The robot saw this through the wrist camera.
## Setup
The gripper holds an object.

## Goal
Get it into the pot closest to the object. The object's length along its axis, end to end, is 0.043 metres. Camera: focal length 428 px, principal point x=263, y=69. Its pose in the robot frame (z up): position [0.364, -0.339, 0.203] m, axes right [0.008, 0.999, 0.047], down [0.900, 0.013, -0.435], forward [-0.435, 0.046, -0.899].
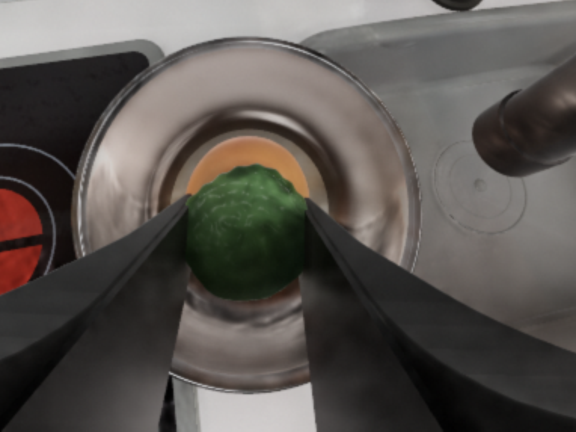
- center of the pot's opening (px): x=249, y=182
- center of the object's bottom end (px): x=248, y=191
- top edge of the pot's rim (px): x=251, y=39
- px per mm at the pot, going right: 2.9
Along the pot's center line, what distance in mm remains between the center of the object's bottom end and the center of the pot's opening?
Unclear from nearly end-on: roughly 2 to 19 mm. A side view would help.
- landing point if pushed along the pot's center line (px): x=248, y=195
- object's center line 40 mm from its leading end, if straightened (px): x=251, y=162
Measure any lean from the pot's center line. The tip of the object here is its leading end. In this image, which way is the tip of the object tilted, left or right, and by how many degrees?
Right, 2 degrees
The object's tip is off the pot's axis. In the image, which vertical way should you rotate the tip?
Down
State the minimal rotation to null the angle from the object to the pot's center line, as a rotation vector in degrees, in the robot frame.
[-3, -24, 0]
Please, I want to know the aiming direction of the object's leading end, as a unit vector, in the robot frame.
[-0.40, 0.05, -0.92]
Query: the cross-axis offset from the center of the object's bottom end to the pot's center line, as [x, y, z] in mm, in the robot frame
[-4.5, 0.3, 0.0]
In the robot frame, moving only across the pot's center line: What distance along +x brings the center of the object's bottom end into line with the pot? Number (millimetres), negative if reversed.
-4
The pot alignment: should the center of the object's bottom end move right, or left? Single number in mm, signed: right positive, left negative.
0
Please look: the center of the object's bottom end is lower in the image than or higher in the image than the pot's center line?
lower
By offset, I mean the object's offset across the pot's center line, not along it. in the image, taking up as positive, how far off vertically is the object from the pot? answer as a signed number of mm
-4 mm
